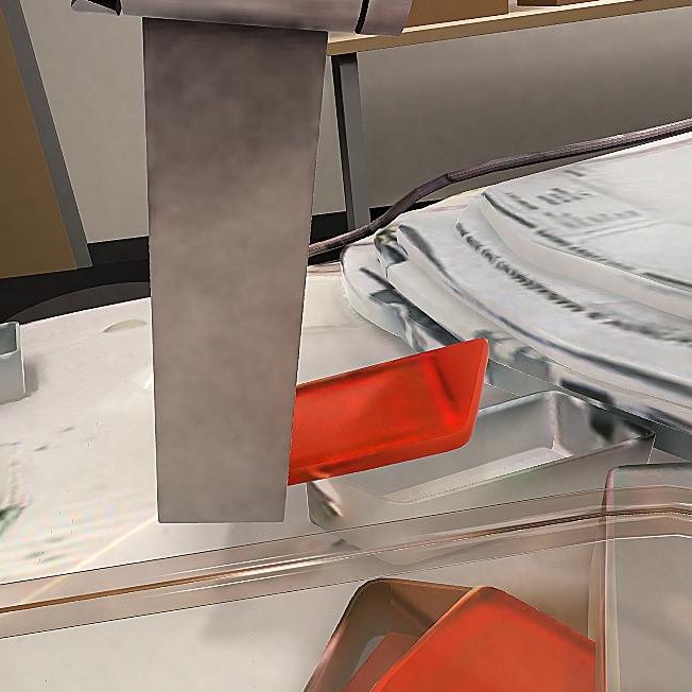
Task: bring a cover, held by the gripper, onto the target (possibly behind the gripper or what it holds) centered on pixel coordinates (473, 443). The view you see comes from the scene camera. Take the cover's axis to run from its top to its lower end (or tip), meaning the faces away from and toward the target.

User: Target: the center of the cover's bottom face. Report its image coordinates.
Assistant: (346, 429)
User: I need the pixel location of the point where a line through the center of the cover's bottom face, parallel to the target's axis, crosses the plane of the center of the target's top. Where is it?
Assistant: (352, 477)
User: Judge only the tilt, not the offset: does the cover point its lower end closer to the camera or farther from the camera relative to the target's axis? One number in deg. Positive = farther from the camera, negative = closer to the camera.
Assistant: 2.4
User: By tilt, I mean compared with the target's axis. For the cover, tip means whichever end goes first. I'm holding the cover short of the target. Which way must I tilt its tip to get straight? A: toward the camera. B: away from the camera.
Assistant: A
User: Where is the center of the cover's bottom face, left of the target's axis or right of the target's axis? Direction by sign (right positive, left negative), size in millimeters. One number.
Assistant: -26.0
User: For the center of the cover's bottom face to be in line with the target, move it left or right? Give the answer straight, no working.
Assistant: Right
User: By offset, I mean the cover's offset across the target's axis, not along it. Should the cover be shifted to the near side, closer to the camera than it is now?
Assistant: No
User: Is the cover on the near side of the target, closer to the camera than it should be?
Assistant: Yes
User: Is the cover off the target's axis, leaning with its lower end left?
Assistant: No
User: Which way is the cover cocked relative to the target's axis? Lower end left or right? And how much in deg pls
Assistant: Right, 6.4°
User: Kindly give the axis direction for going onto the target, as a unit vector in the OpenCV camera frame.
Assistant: [0.13, 0.88, 0.46]
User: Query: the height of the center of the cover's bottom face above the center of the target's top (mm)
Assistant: 12.1 mm
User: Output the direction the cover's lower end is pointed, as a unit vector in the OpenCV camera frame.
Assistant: [0.24, 0.85, 0.47]
